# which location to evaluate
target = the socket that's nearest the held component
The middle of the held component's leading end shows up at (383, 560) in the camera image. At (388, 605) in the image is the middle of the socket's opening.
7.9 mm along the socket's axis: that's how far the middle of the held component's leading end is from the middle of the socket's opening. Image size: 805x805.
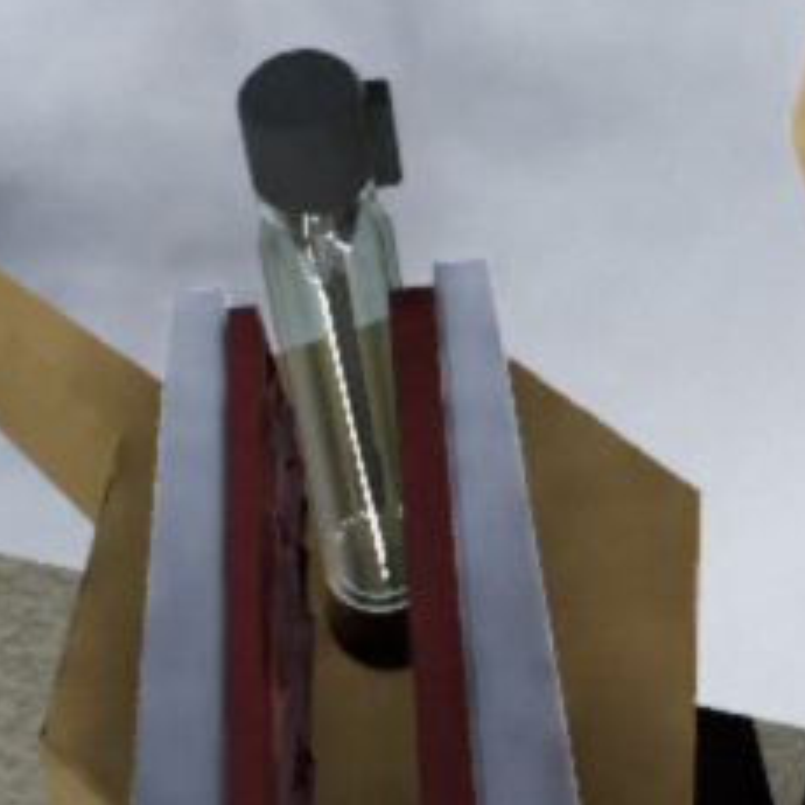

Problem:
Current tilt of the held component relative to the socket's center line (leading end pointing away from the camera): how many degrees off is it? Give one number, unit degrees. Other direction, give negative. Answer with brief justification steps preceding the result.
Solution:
Leading end at (383, 560)
30 mm back along its center line: (333, 283)
If it were straight, that would be at (399, 332)
The difference has a component of 47.7 px further from the camera
At about 13.58 px/mm, that's 47.7 / 13.58 = 3.5 mm
Its back end leans asin(3.5 / 30) = 7° that way, so its leading end points nearer to the camera
Answer: -7

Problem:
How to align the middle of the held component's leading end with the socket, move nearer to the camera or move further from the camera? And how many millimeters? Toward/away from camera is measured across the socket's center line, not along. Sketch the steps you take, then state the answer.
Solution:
Leading end at (383, 560), socket at (388, 605)
Gap along the axis ≈ 7.9 mm
Pushed straight in, it lands at (379, 611)
Its miss has a component of 6.7 px nearer to the camera
Scale that way ≈ 13.03 px/mm
Offset = 6.7 / 13.03 = 0.5 mm
Answer: Further, 0.5 mm

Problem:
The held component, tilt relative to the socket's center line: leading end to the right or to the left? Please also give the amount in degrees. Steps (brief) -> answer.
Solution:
Leading end at (383, 560)
30 mm back along its center line: (333, 283)
If it were straight, that would be at (399, 332)
The difference has a component of 70.7 px to the left
At about 15.47 px/mm, that's 70.7 / 15.47 = 4.6 mm
Its back end leans asin(4.6 / 30) = 9° that way, so its leading end points to the right
Answer: Right, 9°
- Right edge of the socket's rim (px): (451, 611)
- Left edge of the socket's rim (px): (324, 599)
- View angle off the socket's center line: 26°
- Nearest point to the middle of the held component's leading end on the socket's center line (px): (392, 554)
